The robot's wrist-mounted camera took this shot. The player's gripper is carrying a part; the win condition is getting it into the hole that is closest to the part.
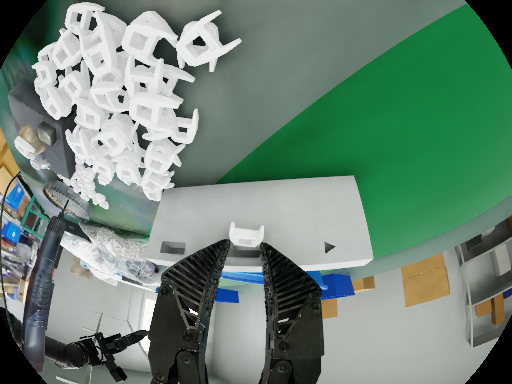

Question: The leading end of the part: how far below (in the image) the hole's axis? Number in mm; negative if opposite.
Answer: -4
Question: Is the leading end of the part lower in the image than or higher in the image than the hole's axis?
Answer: Higher
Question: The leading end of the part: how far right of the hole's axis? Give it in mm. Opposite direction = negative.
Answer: 3
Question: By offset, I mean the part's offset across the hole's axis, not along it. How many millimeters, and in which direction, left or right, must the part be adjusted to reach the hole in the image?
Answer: 3 mm, left
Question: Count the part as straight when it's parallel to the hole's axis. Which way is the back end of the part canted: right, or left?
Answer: It's canted right.
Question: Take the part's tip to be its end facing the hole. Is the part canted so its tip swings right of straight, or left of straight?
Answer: Left
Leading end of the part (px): (245, 242)
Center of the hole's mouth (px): (243, 250)
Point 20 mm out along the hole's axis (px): (236, 242)
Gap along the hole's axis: 9 mm
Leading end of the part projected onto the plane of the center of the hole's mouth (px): (247, 246)
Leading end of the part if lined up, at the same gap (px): (240, 246)
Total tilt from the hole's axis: 16°
